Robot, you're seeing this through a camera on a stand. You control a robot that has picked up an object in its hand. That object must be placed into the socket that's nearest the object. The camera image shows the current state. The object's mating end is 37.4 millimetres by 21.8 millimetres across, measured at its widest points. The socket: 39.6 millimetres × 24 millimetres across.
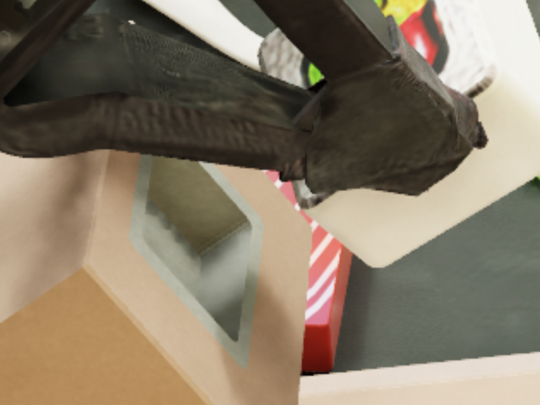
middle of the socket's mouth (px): [198, 229]
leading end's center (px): [311, 160]
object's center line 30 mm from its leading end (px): [468, 57]
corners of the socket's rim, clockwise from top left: [159, 117], [252, 223], [238, 347], [140, 237]
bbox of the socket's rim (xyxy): [140, 117, 252, 347]
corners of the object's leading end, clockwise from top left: [250, 45], [326, 110], [373, 277], [294, 212]
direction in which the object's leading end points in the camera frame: [-0.79, 0.52, 0.31]
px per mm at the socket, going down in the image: 6.4
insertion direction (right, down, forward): [-0.78, 0.54, 0.32]
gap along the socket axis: 23.2 mm
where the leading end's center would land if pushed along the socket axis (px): [194, 238]

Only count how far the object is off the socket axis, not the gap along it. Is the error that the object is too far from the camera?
No

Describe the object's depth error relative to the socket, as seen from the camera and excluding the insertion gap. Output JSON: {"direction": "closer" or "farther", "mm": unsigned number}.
{"direction": "closer", "mm": 3.8}

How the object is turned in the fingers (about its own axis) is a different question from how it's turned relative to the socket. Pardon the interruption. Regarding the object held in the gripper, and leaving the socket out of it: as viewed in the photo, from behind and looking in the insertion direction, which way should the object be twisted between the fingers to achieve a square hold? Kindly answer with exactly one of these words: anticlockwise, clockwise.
clockwise

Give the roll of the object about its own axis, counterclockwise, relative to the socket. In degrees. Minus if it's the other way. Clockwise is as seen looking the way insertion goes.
23

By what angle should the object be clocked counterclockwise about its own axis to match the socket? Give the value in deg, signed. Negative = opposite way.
-23

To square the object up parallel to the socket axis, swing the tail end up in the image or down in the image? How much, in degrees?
up, 1°

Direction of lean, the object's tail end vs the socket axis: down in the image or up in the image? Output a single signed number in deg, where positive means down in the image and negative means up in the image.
1
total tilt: 1°
